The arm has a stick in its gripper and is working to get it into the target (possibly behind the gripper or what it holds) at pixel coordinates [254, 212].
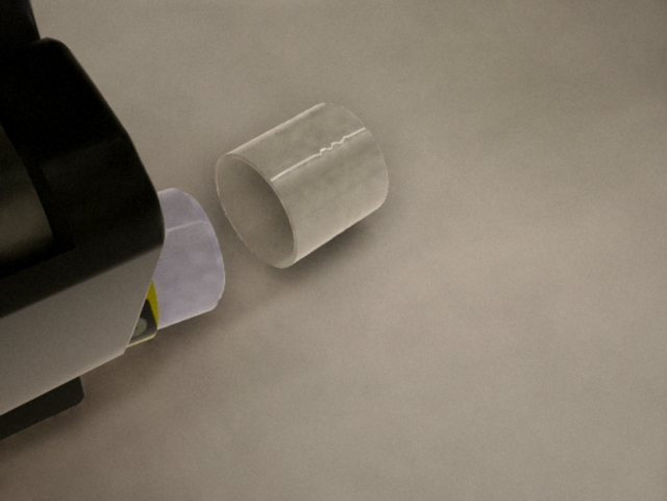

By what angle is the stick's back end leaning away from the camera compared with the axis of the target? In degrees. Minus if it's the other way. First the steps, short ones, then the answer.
If it were straight, the stick would be seen about 68° from end-on
It's seen about 70° from end-on
Its back end leans 70 - 68 = 2° away from the camera, so its leading end points towards the camera
Answer: 2
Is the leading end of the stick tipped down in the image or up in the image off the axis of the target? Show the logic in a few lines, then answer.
Leading end at (199, 246)
10 mm back along its center line: (155, 261)
If it were straight, that would be at (160, 270)
The difference has a component of 10.3 px up in the image
At about 4.89 px/mm, that's 10.3 / 4.89 = 2.1 mm
Its back end leans asin(2.1 / 10) = 12° that way, so its leading end points down in the image
Answer: Down
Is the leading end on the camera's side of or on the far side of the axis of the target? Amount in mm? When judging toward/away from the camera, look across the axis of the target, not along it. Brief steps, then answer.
Leading end at (199, 246), target at (254, 212)
Gap along the axis ≈ 18.2 mm
Pushed straight in, it lands at (265, 207)
Its miss has a component of 11.4 px towards the camera
Scale that way ≈ 2.0 px/mm
Offset = 11.4 / 2.0 = 5.7 mm
Answer: Camera's side, 5.7 mm
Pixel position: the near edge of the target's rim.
(278, 197)
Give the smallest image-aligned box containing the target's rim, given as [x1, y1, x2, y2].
[217, 158, 294, 263]
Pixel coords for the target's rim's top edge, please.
(223, 160)
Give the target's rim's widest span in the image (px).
118 px
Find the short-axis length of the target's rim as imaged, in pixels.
52 px
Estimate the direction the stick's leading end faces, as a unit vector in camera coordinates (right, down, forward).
[0.83, -0.30, 0.47]
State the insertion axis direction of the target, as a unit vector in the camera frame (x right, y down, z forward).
[0.73, -0.48, 0.49]
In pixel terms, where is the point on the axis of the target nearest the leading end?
(189, 251)
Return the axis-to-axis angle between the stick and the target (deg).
12°
